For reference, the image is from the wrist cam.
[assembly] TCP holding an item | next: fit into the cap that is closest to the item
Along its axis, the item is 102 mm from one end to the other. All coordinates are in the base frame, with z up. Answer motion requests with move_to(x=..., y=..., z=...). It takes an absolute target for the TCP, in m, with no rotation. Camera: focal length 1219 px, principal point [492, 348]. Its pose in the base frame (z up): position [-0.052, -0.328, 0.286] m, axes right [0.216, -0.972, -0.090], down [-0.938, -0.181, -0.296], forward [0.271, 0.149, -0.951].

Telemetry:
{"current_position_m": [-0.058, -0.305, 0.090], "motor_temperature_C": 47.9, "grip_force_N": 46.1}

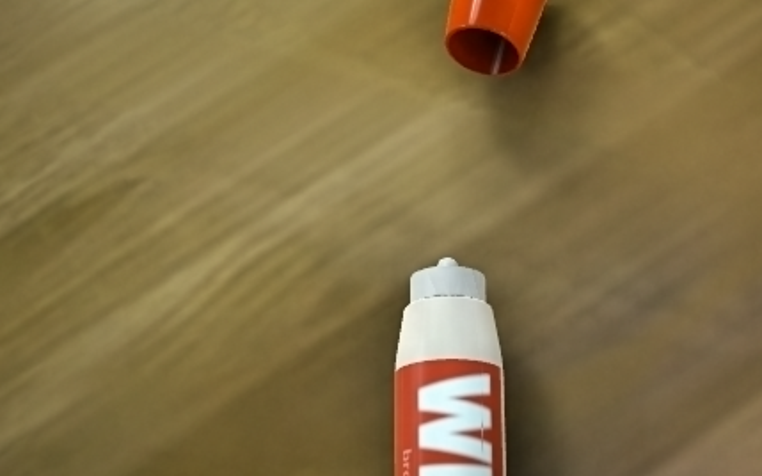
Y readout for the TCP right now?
-0.305
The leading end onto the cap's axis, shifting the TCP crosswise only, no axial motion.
move_to(x=-0.058, y=-0.302, z=0.093)
